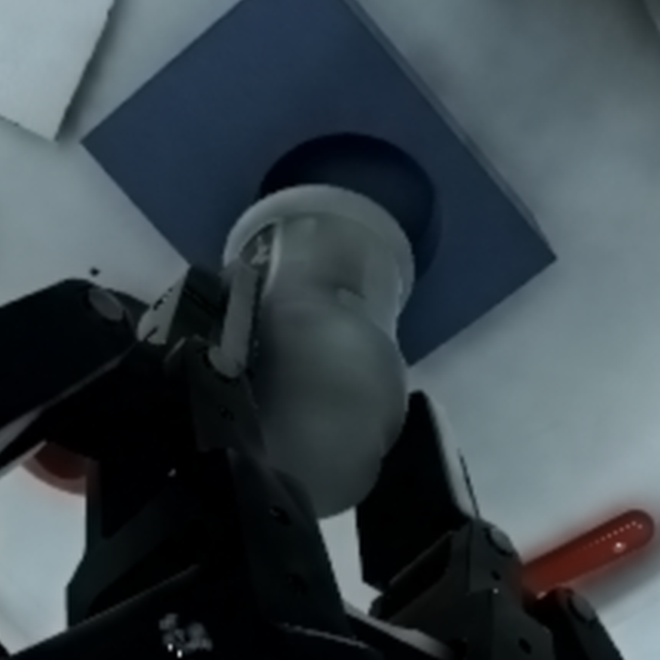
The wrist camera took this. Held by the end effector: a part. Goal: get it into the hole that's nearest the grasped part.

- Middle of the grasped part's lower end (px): [318, 268]
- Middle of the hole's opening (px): [346, 225]
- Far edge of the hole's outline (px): [339, 310]
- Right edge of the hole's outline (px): [441, 232]
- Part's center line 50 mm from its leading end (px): [303, 400]
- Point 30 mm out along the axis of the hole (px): [344, 271]
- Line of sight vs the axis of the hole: 21 degrees
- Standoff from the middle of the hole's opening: 22 mm
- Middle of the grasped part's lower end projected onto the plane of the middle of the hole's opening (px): [322, 236]
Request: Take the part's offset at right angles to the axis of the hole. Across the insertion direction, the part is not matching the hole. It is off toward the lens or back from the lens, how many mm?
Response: Back from the lens, 3 mm.
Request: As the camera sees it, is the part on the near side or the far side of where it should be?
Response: the far side
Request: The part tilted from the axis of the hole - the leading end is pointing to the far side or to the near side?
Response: Near side
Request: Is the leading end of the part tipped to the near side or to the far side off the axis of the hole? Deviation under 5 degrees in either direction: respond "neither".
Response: Near side
